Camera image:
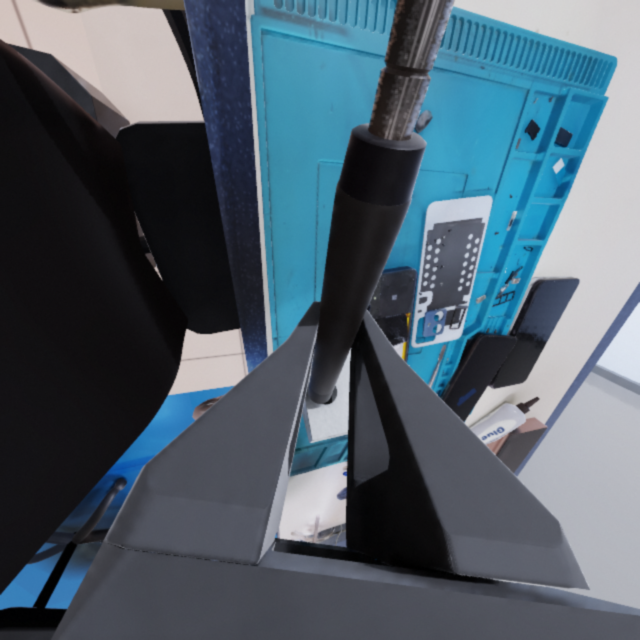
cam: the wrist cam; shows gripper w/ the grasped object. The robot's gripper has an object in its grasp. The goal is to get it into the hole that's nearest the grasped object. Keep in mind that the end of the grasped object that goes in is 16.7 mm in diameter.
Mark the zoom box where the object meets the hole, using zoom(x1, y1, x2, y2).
zoom(270, 340, 370, 440)
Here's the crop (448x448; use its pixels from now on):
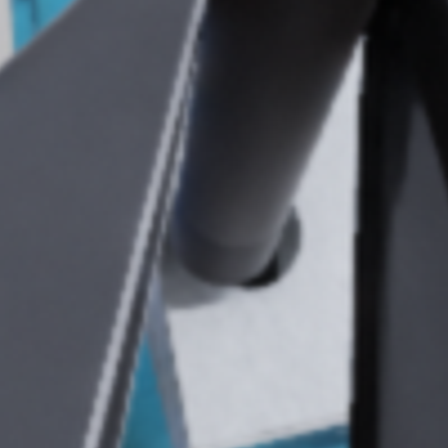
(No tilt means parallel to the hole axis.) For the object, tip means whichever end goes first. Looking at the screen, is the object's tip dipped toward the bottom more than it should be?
Yes
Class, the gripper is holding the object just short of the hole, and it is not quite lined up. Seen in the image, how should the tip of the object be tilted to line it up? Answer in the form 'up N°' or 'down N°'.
up 7°
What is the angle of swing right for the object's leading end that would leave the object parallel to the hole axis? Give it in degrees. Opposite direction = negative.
1
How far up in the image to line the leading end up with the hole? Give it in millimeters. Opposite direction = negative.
1.2
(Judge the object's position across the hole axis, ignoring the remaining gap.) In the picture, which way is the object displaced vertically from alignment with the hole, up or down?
Down
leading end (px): [222, 235]
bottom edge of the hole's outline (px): [248, 289]
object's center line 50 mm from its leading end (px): [262, 90]
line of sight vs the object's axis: 20°
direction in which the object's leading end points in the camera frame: [-0.09, 0.60, 0.79]
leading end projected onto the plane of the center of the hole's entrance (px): [221, 239]
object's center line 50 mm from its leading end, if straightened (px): [257, 138]
